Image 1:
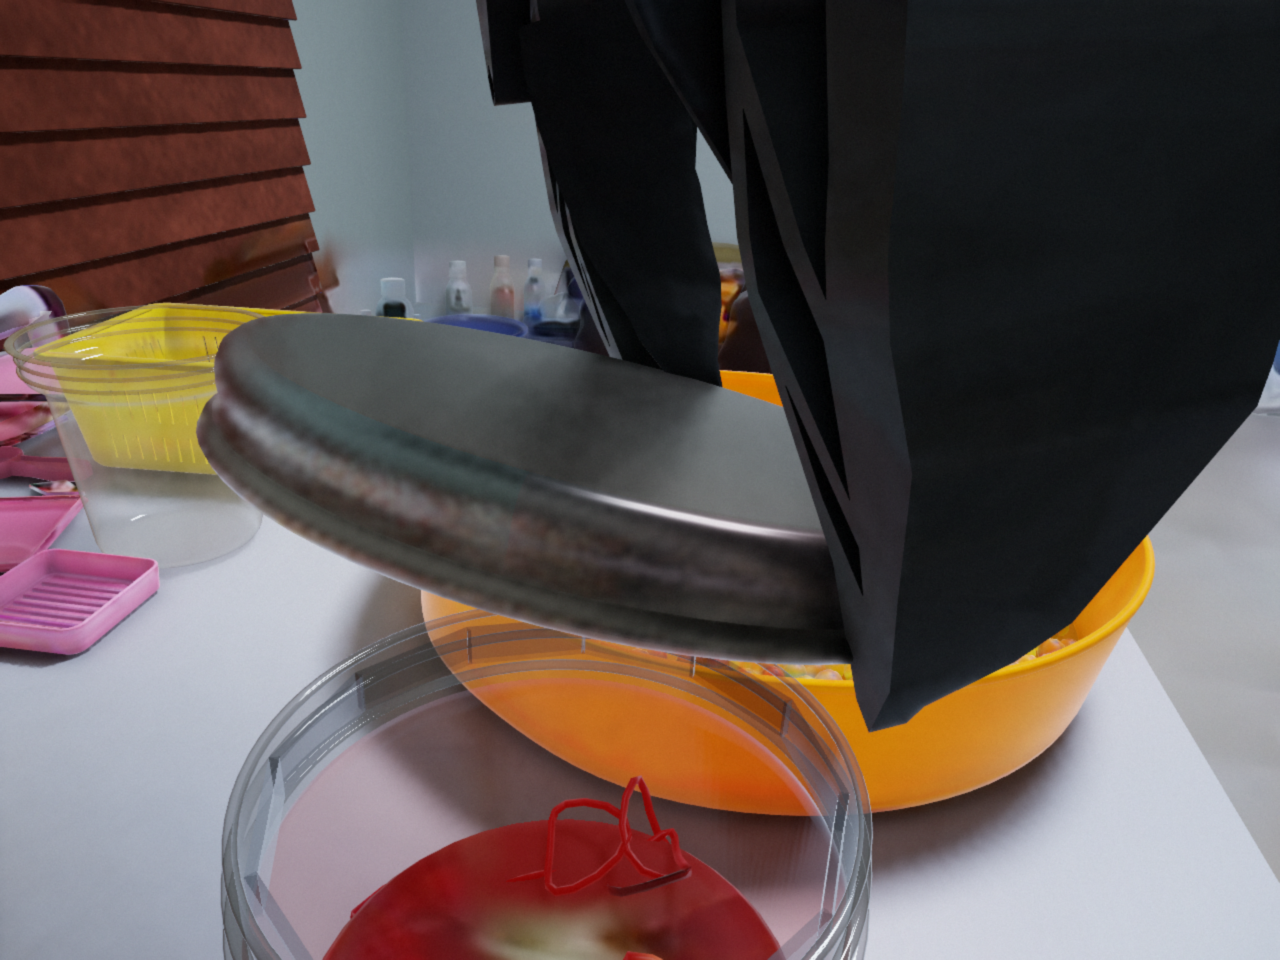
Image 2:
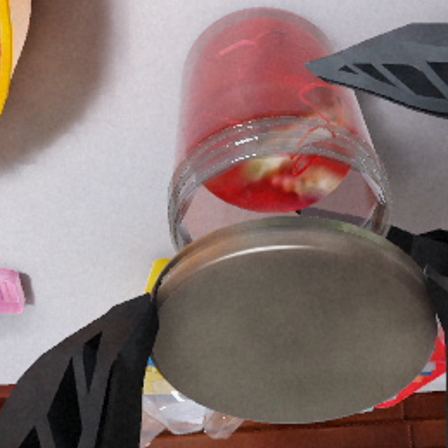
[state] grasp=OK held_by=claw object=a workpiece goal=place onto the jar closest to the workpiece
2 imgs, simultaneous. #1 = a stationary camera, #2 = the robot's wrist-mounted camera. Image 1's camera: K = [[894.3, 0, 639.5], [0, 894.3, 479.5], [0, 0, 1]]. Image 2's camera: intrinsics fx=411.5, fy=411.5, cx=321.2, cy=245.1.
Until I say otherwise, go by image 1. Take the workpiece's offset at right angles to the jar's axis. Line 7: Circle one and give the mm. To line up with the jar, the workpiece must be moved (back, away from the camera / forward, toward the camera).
Forward, toward the camera, 2.2 mm
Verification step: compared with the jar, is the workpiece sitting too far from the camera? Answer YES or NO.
YES
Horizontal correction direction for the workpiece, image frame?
left
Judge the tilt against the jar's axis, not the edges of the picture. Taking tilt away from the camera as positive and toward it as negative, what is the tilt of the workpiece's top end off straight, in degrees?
+8.8°
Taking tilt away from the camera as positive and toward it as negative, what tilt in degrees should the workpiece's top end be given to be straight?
-8.8°
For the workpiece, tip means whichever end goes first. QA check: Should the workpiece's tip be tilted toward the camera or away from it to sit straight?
The tip should be tilted 8.8° away from the camera.
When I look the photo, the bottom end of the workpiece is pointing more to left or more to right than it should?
left
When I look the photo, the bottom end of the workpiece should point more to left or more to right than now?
right
